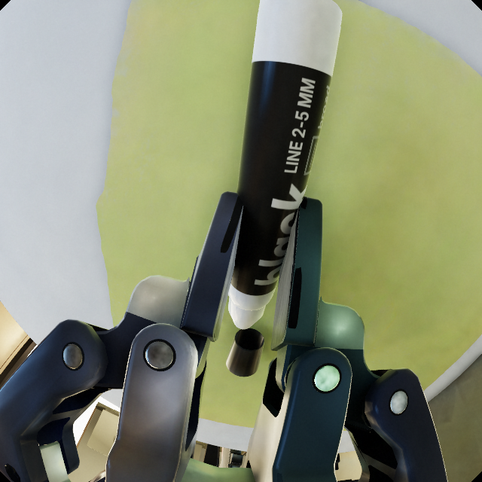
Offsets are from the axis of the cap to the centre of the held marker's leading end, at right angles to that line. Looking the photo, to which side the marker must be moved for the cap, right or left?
Right
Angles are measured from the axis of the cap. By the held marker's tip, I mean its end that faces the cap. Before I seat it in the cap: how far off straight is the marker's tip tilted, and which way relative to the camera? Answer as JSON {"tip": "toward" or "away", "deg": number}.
{"tip": "away", "deg": 10}
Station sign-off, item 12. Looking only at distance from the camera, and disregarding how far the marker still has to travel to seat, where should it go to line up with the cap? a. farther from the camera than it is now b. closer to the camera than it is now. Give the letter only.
a
